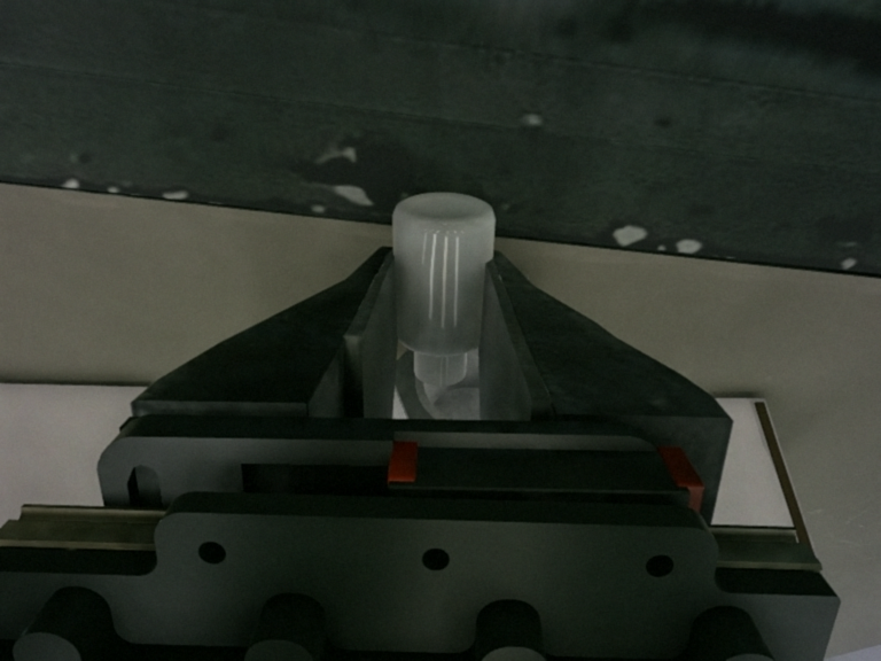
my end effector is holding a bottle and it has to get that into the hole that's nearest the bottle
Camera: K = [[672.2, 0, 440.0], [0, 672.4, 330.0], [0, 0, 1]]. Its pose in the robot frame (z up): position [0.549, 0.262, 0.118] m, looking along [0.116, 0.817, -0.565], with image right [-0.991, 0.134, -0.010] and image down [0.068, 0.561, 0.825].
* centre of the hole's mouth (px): [474, 380]
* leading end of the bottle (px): [440, 371]
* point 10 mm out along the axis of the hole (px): [476, 358]
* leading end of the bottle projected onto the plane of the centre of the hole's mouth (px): [440, 386]
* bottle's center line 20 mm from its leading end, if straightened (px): [440, 321]

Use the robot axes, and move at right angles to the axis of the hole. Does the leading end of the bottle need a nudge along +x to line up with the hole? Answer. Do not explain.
no

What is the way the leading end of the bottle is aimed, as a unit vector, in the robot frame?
[0.14, 0.89, 0.43]

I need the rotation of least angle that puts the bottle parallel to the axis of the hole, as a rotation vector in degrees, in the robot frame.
[-25, 4, 1]

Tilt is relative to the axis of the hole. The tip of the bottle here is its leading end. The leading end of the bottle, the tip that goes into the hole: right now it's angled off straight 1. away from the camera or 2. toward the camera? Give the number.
2

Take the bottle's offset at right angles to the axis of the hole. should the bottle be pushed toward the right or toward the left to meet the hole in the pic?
toward the right

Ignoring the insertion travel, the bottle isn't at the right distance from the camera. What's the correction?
Move it farther from the camera.

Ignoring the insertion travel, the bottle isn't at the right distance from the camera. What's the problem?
It's too close to the camera.
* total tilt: 26°
